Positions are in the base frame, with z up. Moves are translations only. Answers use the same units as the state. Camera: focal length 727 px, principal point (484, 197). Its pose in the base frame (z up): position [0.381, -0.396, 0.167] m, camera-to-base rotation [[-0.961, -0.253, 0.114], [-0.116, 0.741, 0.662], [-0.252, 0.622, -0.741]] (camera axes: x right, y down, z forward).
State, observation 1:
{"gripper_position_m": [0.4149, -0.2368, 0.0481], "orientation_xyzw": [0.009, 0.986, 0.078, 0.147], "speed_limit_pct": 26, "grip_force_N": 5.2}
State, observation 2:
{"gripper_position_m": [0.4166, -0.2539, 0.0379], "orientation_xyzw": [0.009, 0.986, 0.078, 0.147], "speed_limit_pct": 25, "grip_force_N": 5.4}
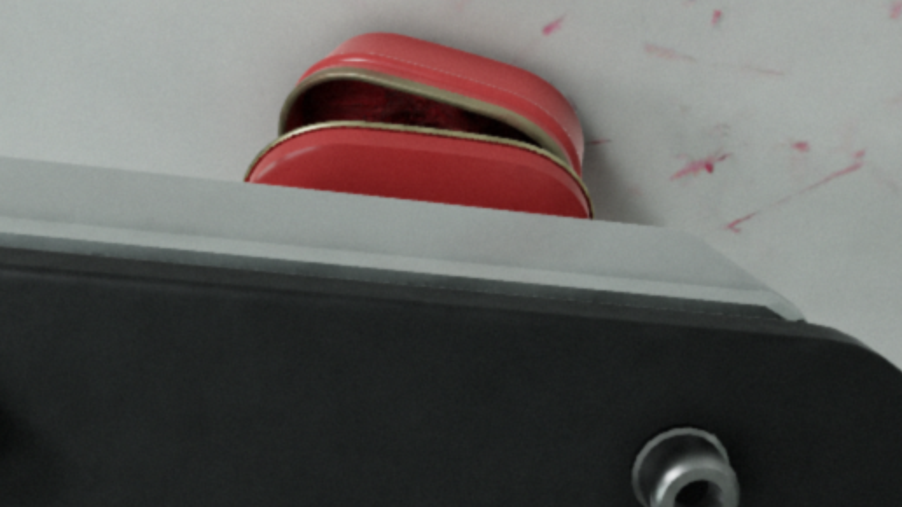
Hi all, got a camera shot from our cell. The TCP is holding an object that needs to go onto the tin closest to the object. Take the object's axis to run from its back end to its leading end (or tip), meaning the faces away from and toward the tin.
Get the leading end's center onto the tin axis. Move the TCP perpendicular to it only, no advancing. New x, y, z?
[0.4225, -0.2540, 0.0379]
